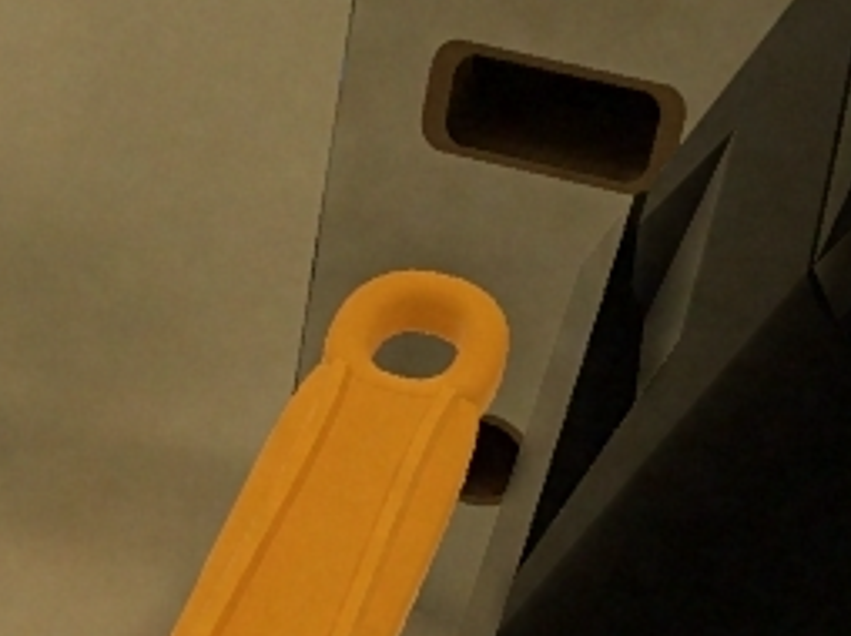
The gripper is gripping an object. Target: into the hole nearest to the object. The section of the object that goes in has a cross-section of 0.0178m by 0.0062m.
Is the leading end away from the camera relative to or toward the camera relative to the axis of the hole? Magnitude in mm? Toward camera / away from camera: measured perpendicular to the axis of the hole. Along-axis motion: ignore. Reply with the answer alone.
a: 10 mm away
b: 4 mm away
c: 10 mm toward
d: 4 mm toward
a

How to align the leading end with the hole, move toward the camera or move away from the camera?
toward

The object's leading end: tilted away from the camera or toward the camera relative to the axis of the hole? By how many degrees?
toward, 2°

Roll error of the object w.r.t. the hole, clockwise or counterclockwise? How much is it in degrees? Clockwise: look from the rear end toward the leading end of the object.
0°

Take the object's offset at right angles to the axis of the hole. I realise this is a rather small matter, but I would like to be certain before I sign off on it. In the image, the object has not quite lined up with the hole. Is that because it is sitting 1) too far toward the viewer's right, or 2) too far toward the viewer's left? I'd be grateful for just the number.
2

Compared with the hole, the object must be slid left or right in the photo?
Right

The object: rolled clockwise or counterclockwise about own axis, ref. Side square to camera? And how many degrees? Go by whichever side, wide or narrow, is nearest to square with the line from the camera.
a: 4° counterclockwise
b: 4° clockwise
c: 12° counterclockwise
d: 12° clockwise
c

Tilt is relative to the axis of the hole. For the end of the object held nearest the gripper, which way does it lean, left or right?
left

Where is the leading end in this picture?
(444, 293)

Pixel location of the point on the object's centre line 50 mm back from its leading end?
(307, 586)

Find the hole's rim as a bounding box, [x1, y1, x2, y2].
[445, 56, 660, 181]

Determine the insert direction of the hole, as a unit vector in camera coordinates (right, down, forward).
[0.30, -0.60, 0.74]

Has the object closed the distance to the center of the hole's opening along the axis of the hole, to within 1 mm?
no

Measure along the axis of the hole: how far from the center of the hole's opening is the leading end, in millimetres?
25 mm

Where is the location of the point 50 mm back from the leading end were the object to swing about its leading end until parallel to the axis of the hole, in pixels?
(328, 577)

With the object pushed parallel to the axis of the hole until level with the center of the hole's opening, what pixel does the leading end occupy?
(490, 179)
